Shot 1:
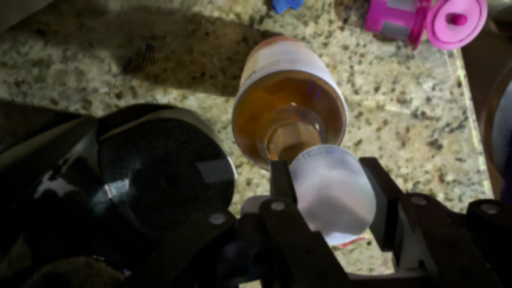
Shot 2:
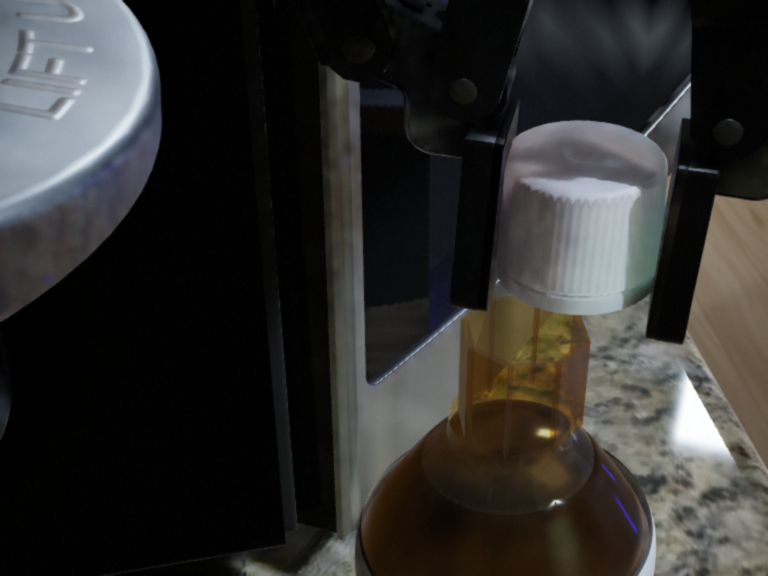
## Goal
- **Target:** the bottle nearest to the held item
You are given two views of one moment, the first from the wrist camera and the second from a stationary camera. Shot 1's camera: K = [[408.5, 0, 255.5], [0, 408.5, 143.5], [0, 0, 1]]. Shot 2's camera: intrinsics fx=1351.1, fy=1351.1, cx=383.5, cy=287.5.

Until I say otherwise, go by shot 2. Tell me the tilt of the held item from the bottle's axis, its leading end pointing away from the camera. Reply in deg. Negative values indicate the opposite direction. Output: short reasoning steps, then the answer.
If it were straight, the held item would be seen about 57° from end-on
It's seen about 58° from end-on
Its rear end leans 58 - 57 = 1° farther from the camera, so its leading end points closer to the camera
Answer: -1
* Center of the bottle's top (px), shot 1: (299, 166)
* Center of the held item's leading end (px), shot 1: (324, 179)
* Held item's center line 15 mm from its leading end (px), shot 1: (329, 197)
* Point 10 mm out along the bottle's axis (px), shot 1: (301, 176)
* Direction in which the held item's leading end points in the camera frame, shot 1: [0.04, -0.36, 0.93]
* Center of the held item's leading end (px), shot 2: (576, 270)
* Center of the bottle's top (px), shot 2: (524, 329)
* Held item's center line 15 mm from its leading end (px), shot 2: (580, 201)
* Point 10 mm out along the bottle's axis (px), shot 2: (527, 287)
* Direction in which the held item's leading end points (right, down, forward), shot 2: [0.03, 0.84, 0.54]
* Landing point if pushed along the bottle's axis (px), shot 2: (571, 333)
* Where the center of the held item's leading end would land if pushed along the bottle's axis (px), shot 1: (320, 164)
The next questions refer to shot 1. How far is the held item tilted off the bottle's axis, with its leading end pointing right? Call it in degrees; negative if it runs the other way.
1
